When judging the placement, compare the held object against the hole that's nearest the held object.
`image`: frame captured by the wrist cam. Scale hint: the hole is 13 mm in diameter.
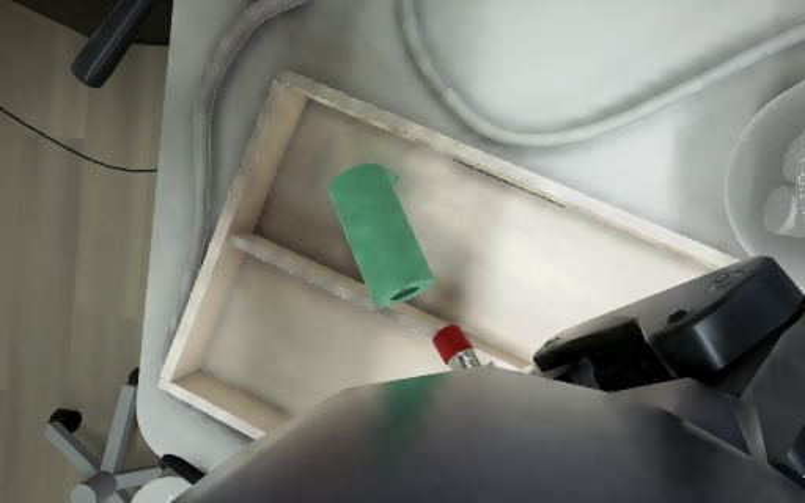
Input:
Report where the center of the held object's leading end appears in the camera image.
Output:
(443, 331)

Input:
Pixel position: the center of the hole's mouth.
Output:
(405, 293)

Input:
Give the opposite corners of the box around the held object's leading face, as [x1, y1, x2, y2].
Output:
[430, 321, 457, 340]

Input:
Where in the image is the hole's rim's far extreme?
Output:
(406, 296)

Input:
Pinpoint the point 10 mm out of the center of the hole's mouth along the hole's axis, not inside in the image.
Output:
(414, 315)

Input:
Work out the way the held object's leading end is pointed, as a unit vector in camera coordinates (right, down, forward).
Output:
[-0.47, -0.72, 0.52]

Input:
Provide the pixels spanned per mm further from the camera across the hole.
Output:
0.5

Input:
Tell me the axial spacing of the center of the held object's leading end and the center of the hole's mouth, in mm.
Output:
22.6

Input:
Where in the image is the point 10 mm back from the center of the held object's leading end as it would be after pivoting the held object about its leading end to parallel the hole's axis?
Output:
(454, 356)

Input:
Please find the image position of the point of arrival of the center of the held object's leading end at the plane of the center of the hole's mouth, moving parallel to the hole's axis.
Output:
(419, 277)

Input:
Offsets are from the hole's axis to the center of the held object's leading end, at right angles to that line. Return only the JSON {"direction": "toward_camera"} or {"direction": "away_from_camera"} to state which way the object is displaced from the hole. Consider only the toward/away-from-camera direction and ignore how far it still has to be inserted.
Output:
{"direction": "toward_camera"}

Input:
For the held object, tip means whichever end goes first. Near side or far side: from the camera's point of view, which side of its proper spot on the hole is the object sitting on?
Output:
Near side

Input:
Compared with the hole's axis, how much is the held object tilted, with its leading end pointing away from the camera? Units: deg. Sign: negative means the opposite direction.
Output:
15

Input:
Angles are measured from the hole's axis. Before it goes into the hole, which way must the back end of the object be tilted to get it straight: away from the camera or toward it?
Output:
The back end must be tilted 15° away from the camera.

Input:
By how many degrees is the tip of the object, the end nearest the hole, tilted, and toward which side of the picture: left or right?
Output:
8° to the left
